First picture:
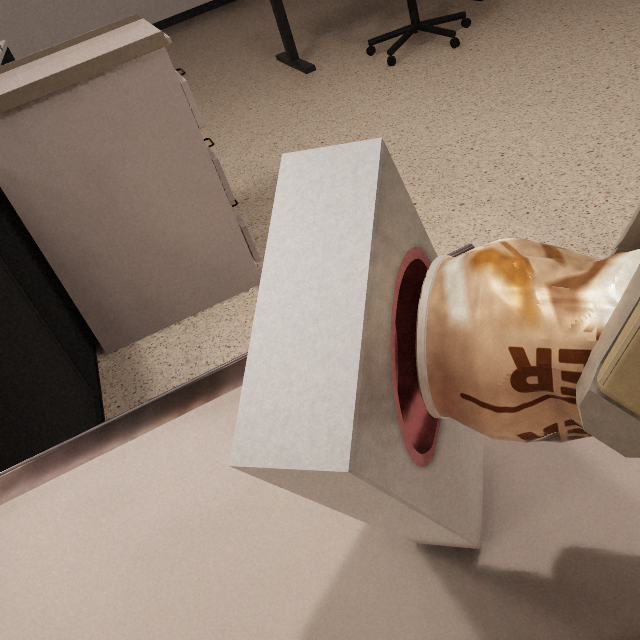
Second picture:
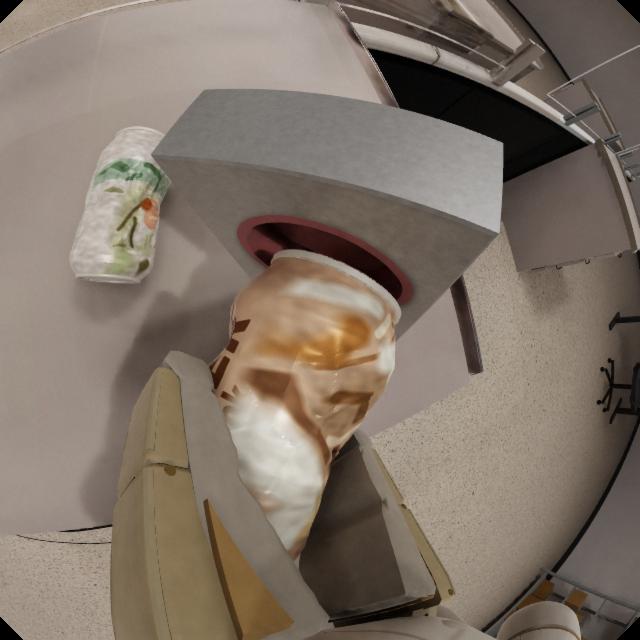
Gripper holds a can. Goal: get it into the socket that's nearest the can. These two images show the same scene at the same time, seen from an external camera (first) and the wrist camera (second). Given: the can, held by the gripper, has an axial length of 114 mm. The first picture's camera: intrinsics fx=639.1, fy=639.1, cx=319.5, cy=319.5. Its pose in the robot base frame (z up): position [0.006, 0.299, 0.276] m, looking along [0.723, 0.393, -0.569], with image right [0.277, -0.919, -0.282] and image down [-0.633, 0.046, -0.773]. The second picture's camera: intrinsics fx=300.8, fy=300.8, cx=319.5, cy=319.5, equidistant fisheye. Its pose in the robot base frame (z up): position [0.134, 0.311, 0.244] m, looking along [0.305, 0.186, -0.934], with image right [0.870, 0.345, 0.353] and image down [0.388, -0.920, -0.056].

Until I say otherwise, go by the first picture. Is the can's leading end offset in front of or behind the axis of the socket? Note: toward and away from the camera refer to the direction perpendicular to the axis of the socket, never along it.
behind

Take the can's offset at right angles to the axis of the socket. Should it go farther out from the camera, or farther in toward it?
Farther in toward the camera, 5 mm.

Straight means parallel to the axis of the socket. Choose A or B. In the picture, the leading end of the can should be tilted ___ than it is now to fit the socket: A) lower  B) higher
A

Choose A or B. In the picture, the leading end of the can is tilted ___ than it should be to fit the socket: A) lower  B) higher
B

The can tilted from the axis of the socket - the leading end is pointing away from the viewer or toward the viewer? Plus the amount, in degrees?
away, 3°

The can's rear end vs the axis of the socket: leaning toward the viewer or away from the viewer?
toward
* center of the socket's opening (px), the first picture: (422, 355)
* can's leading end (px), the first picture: (440, 336)
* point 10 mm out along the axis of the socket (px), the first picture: (452, 354)
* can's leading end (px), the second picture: (336, 288)
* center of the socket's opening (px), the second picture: (322, 269)
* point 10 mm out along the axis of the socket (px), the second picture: (313, 292)
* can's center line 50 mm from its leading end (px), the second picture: (279, 405)
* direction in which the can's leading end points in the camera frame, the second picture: [0.42, -0.88, 0.19]
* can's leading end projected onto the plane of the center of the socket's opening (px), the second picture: (340, 277)
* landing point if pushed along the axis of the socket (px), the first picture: (425, 337)
